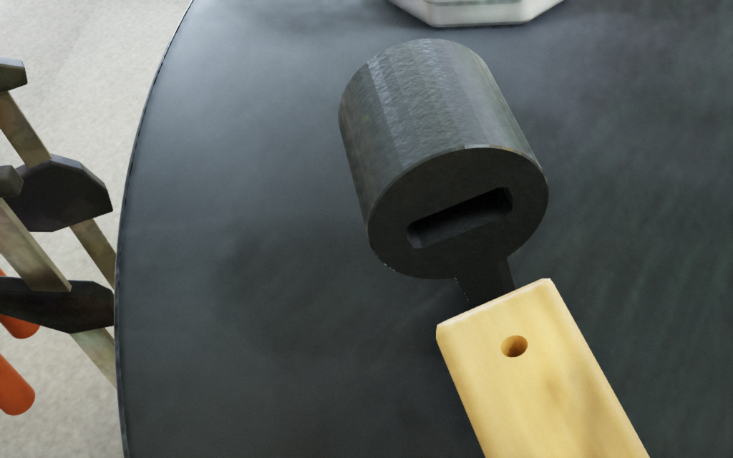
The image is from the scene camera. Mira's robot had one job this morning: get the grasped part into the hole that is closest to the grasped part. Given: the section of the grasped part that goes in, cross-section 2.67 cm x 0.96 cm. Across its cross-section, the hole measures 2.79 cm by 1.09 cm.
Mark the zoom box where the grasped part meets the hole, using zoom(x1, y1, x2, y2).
zoom(220, 40, 610, 430)
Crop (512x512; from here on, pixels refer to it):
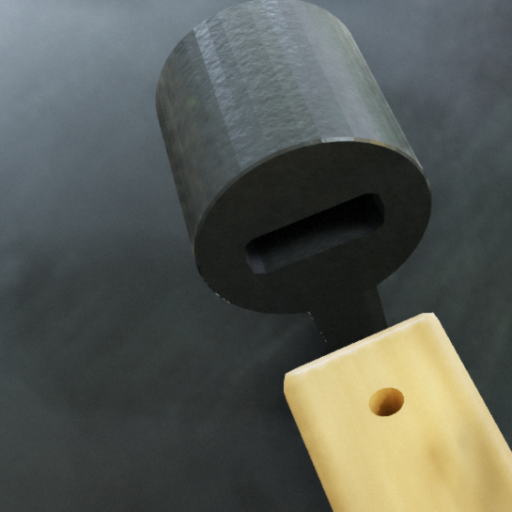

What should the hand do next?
Swing the grasped part's back end 4° to the left, pivoting on its leading end. Move the grasped part 9 mm away from the viewer. Then slide it straight in.
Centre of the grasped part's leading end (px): [357, 352]
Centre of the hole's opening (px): [314, 234]
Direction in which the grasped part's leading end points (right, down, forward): [-0.26, -0.68, 0.69]
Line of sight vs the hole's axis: 49°
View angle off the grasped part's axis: 56°
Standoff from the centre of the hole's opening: 34 mm
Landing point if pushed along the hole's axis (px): [301, 206]
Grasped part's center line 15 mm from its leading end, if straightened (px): [387, 431]
